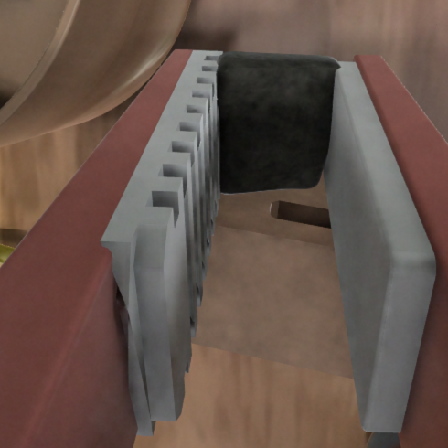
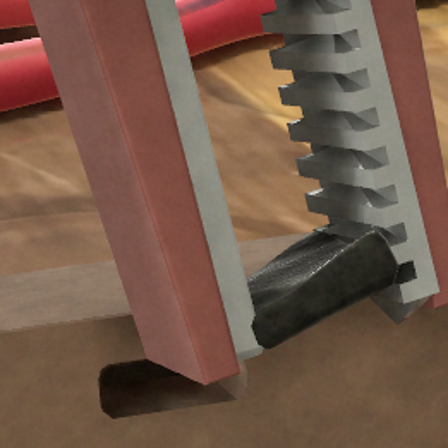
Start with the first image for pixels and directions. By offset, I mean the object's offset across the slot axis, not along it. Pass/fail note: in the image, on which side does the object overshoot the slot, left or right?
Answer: Left

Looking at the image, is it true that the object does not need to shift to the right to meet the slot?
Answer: No

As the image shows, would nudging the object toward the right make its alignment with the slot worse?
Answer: No

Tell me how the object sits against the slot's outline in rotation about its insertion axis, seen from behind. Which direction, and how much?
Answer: Counterclockwise, 20 degrees

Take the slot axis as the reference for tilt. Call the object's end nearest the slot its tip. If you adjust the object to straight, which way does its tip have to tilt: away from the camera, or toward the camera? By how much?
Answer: Toward the camera, 11 degrees

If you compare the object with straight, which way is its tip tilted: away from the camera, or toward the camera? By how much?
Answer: Away from the camera, 11 degrees

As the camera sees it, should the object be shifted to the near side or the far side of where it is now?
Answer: the far side

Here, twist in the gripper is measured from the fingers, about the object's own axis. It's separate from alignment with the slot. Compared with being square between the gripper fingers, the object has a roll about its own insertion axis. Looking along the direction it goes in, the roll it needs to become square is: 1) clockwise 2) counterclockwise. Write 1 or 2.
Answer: 1

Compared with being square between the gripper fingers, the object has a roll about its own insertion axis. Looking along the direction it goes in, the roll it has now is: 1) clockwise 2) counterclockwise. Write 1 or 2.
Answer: 2

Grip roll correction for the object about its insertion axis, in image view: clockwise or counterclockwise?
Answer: clockwise
